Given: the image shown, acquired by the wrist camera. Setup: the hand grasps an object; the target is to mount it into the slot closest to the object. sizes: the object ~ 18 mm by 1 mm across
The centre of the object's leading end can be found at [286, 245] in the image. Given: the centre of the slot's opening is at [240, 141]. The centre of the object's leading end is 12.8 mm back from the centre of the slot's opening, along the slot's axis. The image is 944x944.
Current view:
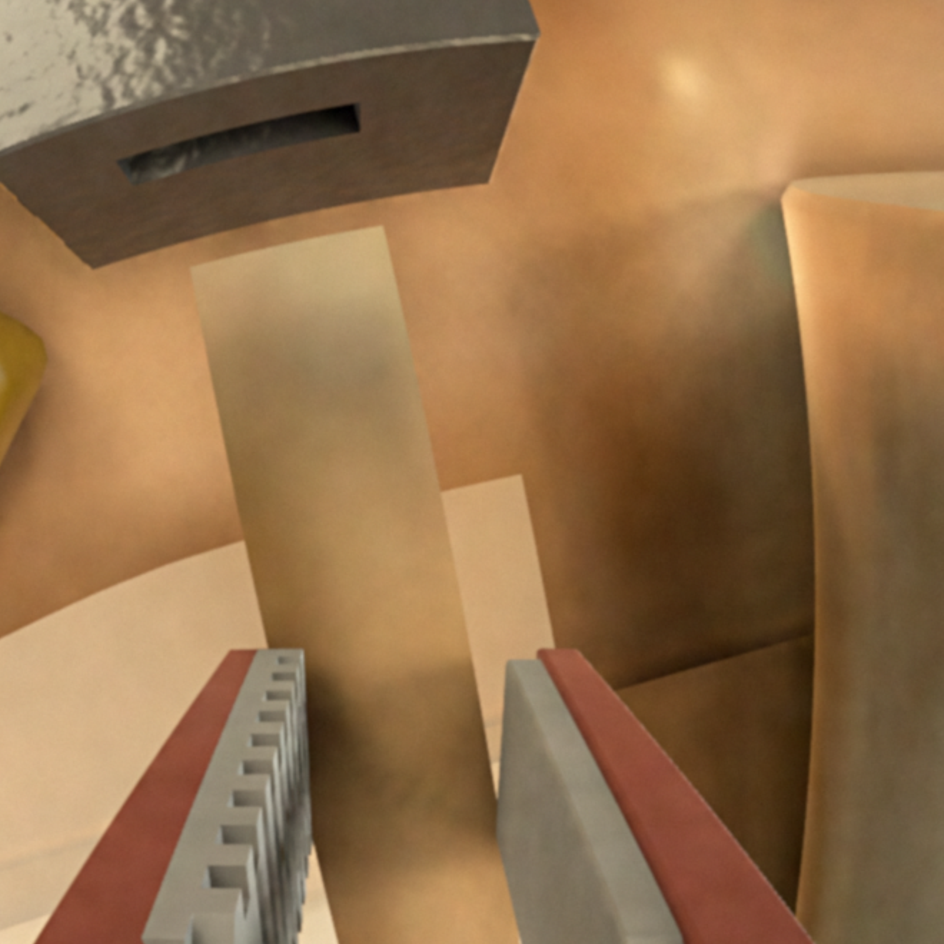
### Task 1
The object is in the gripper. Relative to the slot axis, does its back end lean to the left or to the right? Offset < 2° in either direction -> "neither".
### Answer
neither
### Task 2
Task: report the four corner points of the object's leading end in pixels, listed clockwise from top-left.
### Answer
[189, 267], [382, 225], [382, 229], [192, 270]
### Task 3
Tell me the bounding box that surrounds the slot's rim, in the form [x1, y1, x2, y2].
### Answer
[115, 102, 360, 186]
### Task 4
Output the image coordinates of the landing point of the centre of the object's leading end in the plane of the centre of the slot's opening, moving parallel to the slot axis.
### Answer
[262, 135]
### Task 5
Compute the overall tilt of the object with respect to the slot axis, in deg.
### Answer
0
